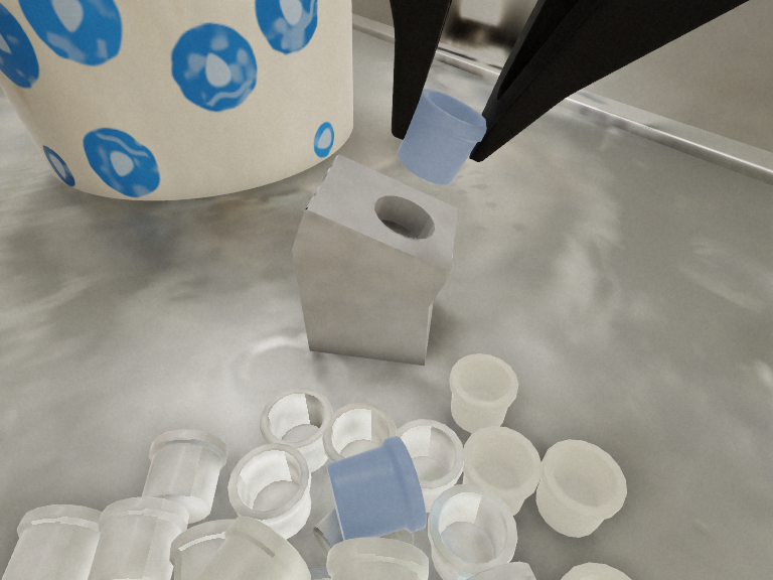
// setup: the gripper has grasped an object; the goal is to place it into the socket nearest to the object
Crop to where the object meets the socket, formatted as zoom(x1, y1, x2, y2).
zoom(250, 70, 490, 310)
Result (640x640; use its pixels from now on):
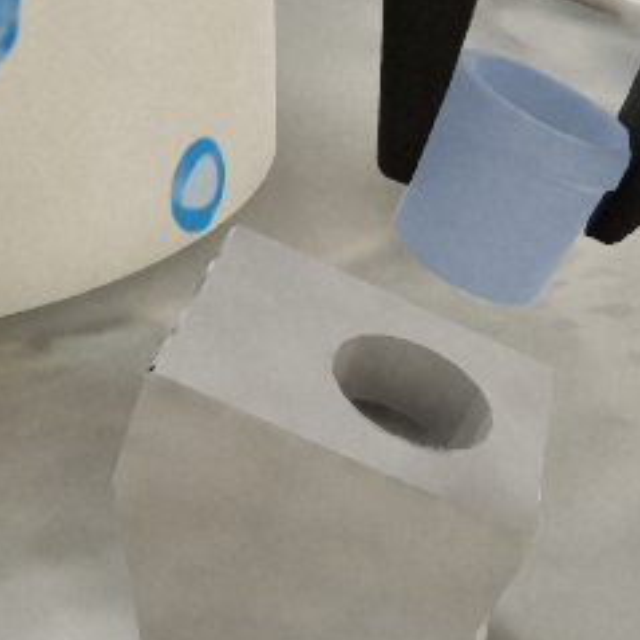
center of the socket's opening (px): (413, 390)
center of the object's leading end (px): (465, 259)
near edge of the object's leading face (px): (450, 288)
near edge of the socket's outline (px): (391, 434)
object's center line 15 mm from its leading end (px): (538, 120)
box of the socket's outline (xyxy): [332, 334, 493, 450]
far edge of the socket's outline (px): (433, 350)
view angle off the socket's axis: 58 degrees
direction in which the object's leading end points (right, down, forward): [-0.41, 0.71, 0.58]
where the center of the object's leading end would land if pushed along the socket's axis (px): (383, 424)

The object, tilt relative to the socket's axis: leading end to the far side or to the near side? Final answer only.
near side

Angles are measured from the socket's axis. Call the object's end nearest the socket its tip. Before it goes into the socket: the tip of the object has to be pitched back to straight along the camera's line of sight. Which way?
Away from the lens

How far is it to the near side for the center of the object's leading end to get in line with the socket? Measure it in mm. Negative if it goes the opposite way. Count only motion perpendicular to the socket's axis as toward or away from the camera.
-9.3

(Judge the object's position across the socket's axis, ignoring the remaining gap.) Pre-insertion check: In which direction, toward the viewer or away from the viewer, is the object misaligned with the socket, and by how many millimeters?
Toward the viewer, 9.3 mm
